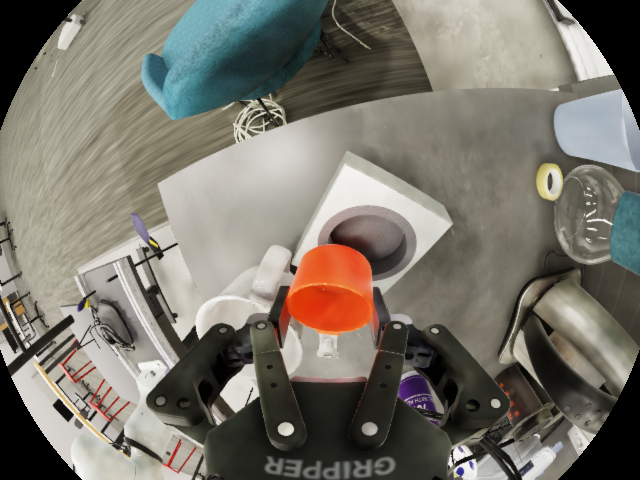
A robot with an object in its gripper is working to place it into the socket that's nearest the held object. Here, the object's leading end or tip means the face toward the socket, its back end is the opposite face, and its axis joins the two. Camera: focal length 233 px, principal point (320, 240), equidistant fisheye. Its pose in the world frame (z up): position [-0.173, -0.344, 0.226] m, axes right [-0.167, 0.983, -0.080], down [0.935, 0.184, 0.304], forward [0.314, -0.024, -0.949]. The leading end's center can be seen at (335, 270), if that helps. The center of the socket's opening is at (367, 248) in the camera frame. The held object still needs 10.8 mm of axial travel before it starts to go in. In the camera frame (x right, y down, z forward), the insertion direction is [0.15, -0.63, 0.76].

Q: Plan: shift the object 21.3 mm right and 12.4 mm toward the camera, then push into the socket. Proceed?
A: Yes. It's already straight, so go ahead.
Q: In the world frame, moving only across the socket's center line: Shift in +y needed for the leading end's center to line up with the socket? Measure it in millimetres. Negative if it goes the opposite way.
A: +18.9
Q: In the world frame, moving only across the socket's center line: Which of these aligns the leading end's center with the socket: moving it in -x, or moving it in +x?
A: -x
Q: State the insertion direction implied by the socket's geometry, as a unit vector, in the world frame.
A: [-0.37, 0.01, -0.93]
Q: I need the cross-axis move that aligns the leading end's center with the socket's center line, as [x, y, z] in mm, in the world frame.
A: [-14.5, 18.9, 6.1]
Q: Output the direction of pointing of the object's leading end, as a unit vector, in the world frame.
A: [-0.37, 0.01, -0.93]
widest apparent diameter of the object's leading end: 70 px
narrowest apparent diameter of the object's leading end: 49 px
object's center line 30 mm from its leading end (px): (330, 304)
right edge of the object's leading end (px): (370, 272)
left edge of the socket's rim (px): (327, 246)
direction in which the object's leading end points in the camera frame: [0.15, -0.63, 0.76]
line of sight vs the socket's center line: 41 degrees
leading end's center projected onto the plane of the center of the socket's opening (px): (336, 259)
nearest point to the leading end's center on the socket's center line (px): (367, 259)
